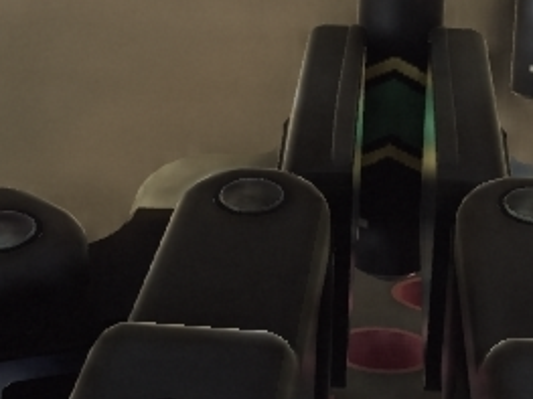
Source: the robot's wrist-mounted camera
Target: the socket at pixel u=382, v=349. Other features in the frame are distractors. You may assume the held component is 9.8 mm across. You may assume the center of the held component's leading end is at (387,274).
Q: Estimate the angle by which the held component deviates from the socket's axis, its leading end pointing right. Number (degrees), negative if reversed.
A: 1.2

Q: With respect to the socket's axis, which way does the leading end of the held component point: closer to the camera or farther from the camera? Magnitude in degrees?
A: Farther, 3.6°

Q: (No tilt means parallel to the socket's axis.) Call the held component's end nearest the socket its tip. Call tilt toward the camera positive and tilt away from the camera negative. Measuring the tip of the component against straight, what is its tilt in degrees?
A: -3.6°

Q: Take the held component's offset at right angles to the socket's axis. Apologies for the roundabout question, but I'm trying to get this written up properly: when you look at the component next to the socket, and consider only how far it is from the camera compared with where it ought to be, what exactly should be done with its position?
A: Move it closer to the camera

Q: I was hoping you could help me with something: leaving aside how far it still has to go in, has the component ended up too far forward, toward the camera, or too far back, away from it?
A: back
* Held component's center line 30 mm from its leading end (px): (400,22)
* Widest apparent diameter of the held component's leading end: 73 px
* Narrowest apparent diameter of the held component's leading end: 30 px
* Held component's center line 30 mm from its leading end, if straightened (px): (406,19)
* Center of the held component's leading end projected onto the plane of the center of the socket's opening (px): (383,324)
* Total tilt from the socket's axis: 3.8°
